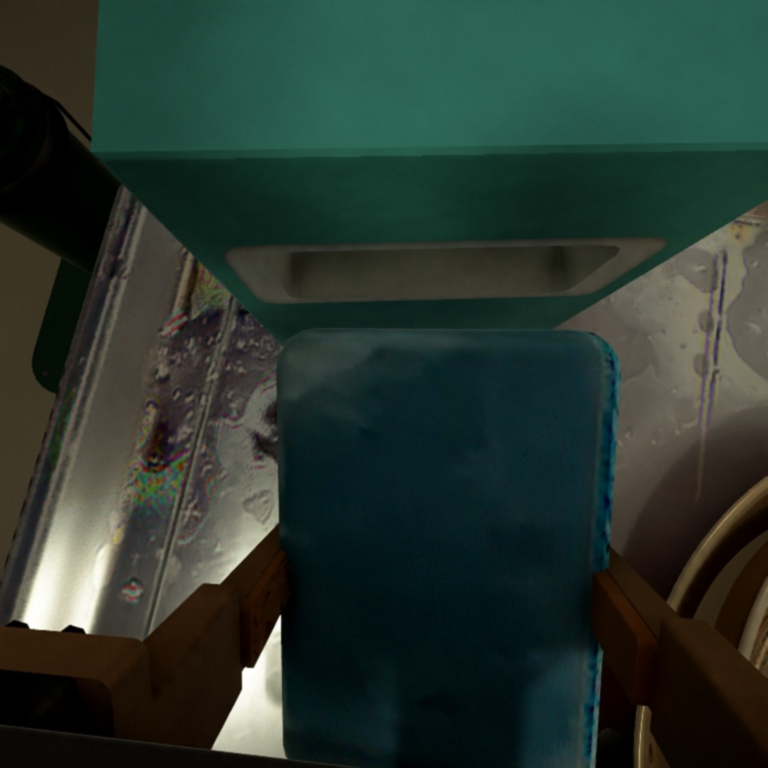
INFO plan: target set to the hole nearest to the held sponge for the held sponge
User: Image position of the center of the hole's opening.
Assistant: [438, 275]
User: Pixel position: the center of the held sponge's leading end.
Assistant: [440, 329]
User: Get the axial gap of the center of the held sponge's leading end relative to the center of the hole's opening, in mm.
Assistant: 13.4 mm
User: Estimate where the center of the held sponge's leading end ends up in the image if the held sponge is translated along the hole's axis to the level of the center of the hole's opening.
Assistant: [437, 274]
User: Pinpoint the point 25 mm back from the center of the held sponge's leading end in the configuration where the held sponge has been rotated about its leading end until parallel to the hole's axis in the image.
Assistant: [446, 437]
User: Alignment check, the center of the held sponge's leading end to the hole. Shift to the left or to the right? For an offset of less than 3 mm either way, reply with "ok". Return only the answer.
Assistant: ok
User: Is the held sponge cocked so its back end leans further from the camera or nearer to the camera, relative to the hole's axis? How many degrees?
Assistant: further, 13 deg
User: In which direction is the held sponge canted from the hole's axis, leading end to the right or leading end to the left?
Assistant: right
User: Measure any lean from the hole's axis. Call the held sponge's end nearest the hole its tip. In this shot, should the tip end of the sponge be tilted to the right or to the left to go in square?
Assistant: It should be tilted to the left.
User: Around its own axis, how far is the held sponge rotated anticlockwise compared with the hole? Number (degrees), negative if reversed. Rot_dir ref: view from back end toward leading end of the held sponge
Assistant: 8
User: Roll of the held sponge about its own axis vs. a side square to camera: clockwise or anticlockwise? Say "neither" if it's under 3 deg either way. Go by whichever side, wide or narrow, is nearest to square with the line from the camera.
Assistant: neither
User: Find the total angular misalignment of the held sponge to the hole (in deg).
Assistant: 13 deg
